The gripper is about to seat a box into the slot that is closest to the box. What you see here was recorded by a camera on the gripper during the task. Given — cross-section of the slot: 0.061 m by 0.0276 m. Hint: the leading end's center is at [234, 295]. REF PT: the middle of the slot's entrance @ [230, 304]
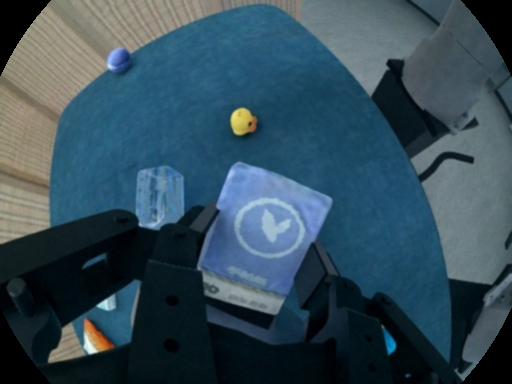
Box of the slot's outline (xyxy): [184, 279, 275, 329]
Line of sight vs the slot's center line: 66°
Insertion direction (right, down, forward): [-0.37, 0.91, -0.17]
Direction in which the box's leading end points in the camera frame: [-0.36, 0.93, 0.10]
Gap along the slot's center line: 7.3 mm
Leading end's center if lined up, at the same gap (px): [234, 295]
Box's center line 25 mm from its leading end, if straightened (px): [249, 259]

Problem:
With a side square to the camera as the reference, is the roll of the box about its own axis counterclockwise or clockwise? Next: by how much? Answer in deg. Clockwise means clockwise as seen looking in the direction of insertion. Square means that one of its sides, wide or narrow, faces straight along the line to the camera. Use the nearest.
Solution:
9° counterclockwise

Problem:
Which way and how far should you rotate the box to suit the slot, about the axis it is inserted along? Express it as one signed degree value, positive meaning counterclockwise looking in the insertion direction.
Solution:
-14°

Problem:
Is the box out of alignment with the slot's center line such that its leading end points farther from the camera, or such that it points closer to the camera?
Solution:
Farther

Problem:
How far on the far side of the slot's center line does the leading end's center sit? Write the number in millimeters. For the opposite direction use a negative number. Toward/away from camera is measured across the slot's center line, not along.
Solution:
-0.4
